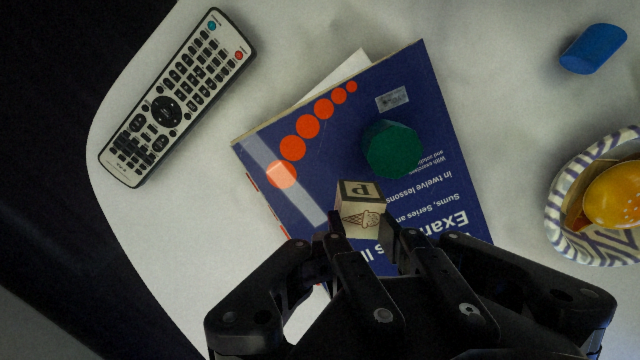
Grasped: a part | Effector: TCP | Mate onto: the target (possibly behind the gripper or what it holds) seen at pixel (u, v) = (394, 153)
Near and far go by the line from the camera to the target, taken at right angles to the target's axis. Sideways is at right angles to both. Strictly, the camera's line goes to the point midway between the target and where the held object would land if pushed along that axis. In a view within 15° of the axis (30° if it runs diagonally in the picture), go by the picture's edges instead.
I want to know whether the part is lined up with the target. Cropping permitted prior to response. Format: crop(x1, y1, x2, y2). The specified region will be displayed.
crop(270, 100, 470, 300)
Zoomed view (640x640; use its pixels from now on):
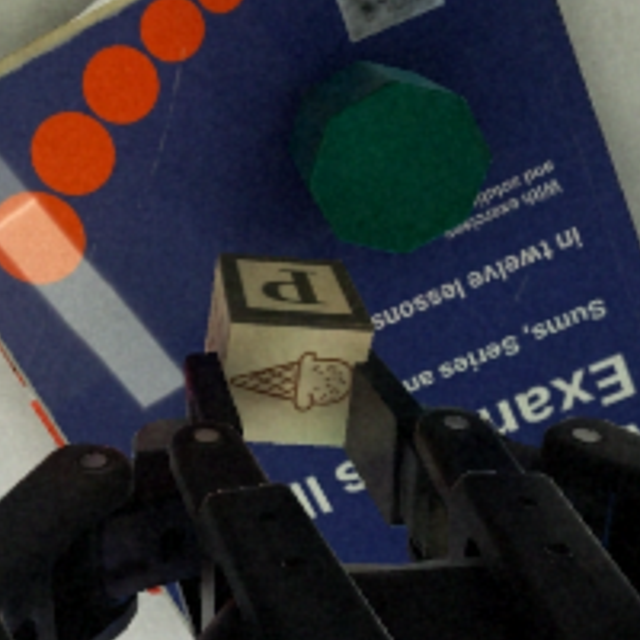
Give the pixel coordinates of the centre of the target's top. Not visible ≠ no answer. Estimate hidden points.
[399, 172]
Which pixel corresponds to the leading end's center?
[270, 313]
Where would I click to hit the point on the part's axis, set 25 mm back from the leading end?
[288, 375]
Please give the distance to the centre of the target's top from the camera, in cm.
18.5 cm
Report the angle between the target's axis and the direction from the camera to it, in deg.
20°
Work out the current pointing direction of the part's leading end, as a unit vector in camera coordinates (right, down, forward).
[-0.02, -0.45, 0.89]
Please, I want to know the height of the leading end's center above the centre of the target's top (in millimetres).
3.3 mm
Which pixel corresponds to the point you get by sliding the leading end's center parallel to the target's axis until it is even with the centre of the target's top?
[269, 307]
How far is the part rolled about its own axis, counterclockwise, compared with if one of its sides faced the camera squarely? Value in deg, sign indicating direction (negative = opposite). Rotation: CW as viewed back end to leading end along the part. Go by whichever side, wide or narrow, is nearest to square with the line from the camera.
-22
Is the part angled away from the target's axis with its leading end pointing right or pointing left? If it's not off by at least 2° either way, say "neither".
neither
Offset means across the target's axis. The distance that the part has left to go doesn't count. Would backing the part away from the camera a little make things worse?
Yes
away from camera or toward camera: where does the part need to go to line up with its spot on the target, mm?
toward camera, 17.7 mm
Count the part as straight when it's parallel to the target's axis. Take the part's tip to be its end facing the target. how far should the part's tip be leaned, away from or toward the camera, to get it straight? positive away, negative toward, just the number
+8°
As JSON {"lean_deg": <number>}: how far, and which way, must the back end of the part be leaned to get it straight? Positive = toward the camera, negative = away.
{"lean_deg": 8}
